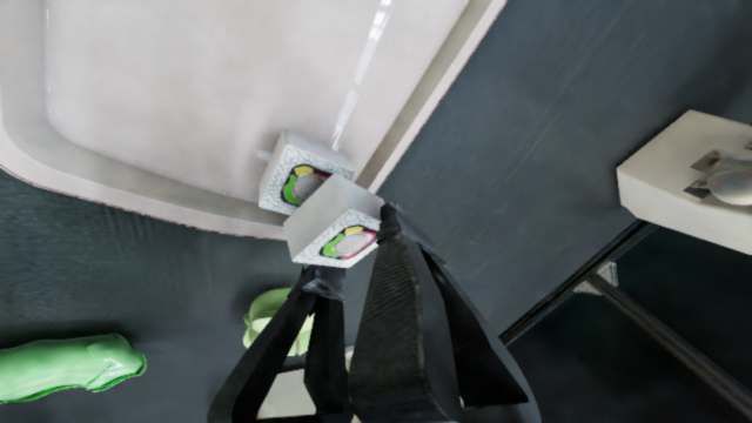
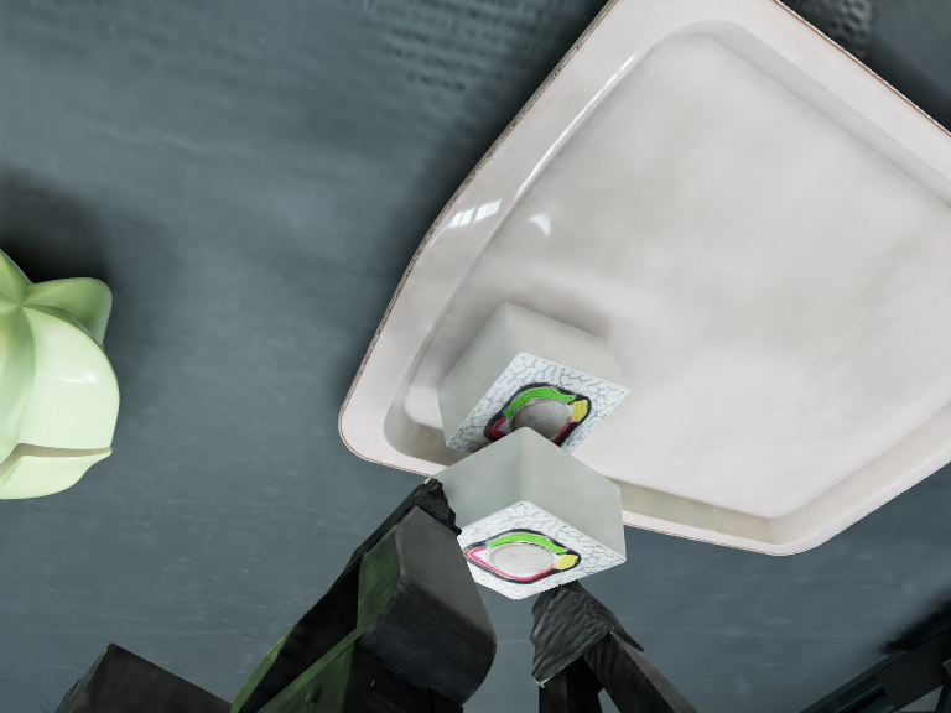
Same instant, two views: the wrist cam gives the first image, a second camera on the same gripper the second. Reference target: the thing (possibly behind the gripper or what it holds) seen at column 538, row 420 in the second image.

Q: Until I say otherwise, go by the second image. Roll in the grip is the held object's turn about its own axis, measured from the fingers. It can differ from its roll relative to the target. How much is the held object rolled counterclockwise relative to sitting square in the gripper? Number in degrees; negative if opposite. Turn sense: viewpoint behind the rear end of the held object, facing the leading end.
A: -5
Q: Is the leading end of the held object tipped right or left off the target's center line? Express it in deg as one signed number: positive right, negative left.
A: 14
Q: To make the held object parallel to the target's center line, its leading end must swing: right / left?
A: left
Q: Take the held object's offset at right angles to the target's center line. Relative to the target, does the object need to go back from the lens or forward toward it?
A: Forward toward the lens, 9 mm.
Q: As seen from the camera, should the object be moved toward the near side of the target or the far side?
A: near
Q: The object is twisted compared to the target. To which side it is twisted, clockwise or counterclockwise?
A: Clockwise
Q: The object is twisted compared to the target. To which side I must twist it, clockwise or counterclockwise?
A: Counterclockwise
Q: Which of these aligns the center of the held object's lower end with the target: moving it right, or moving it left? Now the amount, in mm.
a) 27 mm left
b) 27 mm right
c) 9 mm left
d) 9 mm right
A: d
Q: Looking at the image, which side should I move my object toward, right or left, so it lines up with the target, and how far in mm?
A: Right, 9 mm
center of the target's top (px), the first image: (308, 190)
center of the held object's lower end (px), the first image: (335, 209)
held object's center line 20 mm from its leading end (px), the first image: (348, 242)
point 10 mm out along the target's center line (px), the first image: (311, 201)
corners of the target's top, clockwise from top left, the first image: (286, 143), (357, 173), (325, 225), (257, 208)
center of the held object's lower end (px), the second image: (521, 482)
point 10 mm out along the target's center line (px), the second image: (547, 449)
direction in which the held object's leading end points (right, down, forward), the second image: [0.06, -0.74, 0.67]
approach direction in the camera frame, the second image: [-0.18, -0.67, 0.72]
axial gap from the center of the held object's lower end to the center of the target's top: 11 mm
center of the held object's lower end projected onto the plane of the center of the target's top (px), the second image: (512, 450)
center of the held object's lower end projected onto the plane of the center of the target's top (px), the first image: (331, 197)
